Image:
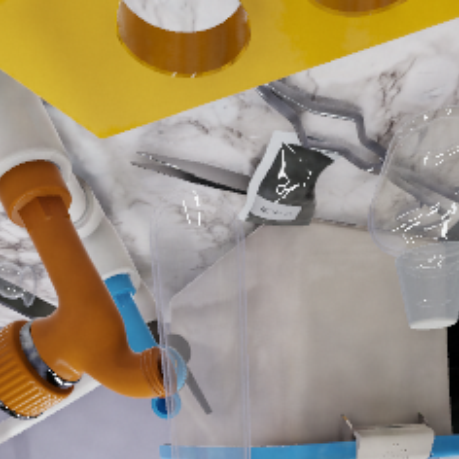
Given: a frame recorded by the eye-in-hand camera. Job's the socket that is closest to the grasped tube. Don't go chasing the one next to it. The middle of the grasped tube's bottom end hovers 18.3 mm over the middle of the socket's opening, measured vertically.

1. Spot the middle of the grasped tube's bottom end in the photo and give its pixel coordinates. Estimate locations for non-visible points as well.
(193, 184)
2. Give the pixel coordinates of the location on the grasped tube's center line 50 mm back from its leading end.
(210, 435)
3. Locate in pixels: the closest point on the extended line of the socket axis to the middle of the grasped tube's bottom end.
(192, 157)
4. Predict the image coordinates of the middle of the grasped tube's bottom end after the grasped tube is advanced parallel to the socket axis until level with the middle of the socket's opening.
(186, 73)
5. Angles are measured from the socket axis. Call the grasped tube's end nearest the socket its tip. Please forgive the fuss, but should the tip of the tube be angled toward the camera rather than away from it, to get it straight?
No
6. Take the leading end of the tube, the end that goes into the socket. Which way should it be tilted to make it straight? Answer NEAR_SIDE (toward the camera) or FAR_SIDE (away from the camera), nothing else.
FAR_SIDE
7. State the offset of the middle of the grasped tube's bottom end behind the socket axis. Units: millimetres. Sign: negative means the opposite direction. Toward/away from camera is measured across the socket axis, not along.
+10.4
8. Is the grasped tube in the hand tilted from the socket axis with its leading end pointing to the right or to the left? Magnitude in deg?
0°
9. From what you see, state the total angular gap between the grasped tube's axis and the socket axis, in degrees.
15°
